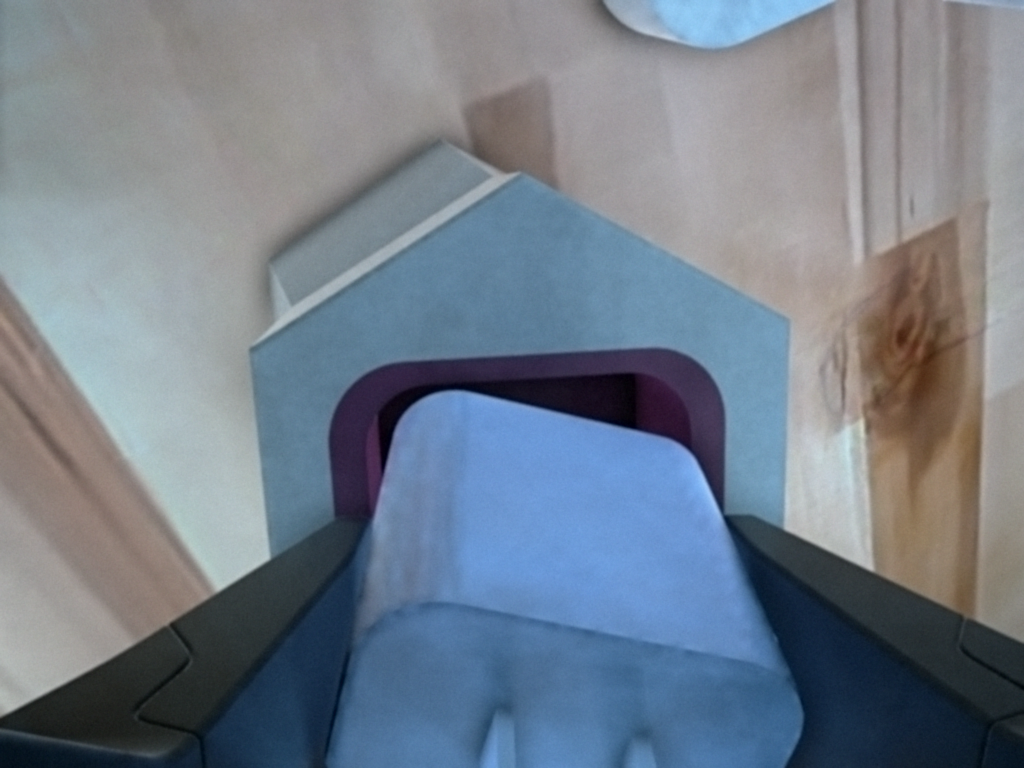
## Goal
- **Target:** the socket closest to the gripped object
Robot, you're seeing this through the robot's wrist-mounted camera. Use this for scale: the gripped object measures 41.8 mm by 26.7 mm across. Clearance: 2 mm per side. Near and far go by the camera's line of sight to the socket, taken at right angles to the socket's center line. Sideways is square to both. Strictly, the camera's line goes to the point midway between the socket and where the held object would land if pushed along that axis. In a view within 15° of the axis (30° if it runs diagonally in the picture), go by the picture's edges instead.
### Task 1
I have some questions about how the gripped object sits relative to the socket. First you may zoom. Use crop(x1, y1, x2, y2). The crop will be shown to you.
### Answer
crop(300, 168, 900, 768)
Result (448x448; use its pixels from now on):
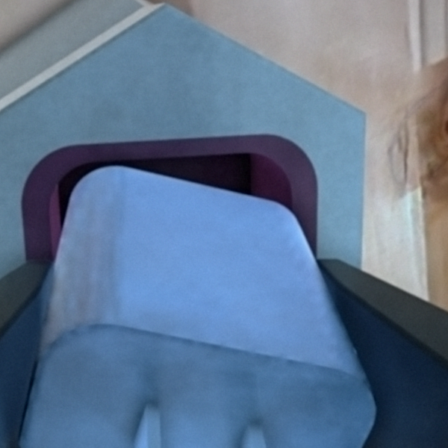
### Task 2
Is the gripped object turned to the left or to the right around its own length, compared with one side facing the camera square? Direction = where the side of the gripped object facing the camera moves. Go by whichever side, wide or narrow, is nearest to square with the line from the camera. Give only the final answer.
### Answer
right
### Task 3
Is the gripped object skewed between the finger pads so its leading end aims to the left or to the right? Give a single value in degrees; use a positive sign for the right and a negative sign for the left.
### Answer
0
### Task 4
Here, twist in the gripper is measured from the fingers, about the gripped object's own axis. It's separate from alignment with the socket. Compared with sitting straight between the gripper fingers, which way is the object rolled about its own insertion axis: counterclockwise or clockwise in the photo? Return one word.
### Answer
clockwise
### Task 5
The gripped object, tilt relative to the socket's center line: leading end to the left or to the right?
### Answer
right
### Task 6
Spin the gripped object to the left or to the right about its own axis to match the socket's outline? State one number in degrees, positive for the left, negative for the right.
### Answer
16
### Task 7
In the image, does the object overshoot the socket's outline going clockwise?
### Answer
Yes.
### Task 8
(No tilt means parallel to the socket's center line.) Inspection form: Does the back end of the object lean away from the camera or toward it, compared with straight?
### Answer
The back end leans 9° away from the camera.
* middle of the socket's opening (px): [174, 236]
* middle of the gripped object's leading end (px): [178, 248]
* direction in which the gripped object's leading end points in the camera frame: [-0.03, -0.40, 0.91]
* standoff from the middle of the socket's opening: 6.6 mm
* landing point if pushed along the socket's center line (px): [173, 236]
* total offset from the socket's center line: 0.1 mm
